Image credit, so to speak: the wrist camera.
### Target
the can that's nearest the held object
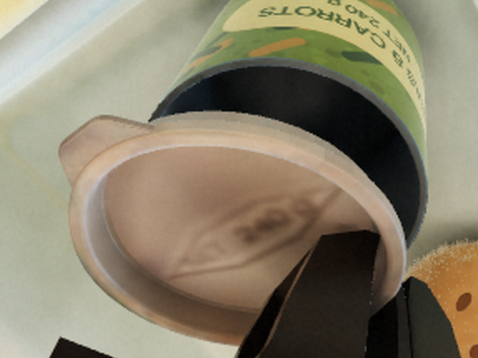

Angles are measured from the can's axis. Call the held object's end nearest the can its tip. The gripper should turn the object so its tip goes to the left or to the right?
So the tip goes to the right.
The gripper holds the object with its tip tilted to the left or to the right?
The tip is tilted to the left.
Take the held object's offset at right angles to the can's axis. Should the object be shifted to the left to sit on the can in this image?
No
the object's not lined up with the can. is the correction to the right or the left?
to the right
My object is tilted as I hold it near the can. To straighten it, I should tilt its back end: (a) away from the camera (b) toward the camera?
b
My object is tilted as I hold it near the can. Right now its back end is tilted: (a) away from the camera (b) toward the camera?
a
